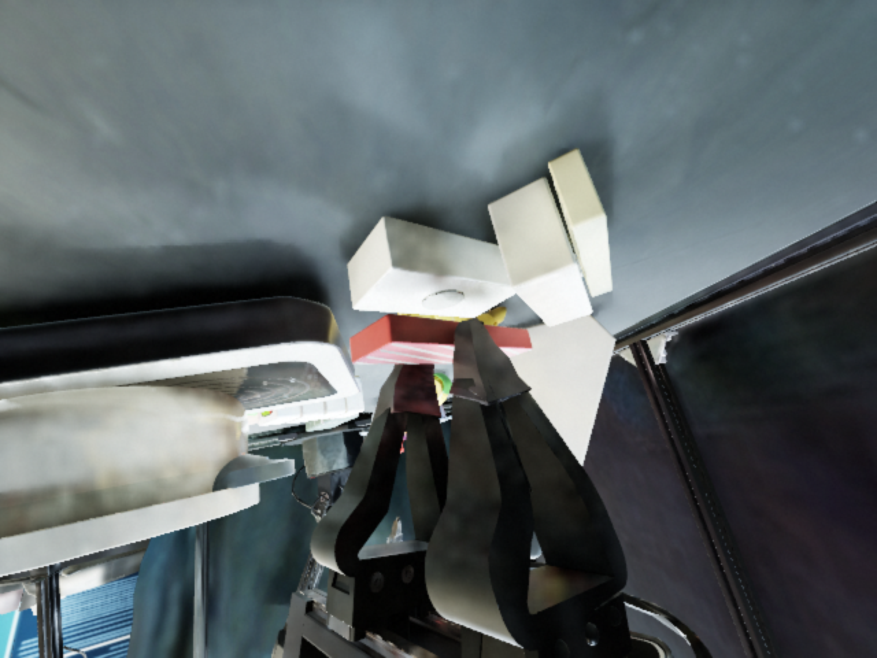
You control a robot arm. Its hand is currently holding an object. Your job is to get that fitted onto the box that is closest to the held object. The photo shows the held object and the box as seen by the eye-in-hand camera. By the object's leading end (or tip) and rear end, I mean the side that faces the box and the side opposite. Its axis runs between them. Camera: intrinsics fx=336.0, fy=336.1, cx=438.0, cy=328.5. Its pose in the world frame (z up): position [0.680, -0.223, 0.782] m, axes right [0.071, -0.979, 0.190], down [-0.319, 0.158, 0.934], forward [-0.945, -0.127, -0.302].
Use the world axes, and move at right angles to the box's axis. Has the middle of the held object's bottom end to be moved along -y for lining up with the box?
yes
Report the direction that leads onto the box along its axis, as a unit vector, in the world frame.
[0.00, 0.00, -1.00]
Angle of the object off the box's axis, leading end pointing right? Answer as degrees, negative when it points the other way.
+1
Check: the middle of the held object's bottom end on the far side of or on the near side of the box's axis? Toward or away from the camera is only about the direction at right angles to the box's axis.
near side
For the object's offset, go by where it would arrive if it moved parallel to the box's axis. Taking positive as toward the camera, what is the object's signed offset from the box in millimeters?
+9.8 mm
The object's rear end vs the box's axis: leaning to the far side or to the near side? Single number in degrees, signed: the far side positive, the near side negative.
+1
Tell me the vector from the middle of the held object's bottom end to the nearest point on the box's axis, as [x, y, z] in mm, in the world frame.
[-9.6, -1.8, 0.0]
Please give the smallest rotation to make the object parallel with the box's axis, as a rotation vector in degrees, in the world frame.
[1, 2, 0]
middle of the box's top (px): (443, 301)
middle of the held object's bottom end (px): (450, 333)
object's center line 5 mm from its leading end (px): (452, 345)
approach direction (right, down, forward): [-0.19, -0.93, 0.30]
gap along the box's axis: 17.7 mm
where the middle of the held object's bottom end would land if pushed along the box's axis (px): (441, 292)
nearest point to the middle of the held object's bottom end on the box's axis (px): (451, 339)
